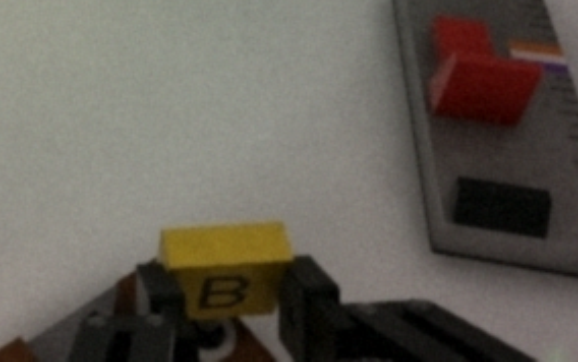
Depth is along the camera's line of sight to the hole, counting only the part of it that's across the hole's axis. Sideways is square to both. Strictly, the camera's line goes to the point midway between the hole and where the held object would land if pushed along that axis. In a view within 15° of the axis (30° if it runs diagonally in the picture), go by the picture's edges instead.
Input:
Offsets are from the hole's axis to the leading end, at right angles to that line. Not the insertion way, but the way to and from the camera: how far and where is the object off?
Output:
2 mm too far from the camera
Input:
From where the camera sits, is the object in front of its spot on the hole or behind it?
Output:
behind
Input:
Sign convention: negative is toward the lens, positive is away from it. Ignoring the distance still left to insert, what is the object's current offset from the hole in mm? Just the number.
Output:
2
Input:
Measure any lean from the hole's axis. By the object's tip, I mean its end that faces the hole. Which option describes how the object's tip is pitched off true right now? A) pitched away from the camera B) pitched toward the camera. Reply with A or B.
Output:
A
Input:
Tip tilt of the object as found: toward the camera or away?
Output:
As found, the tip is tilted 4° away from the camera.
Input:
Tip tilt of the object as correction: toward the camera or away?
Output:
As correction, the tip should be tilted 4° toward the camera.
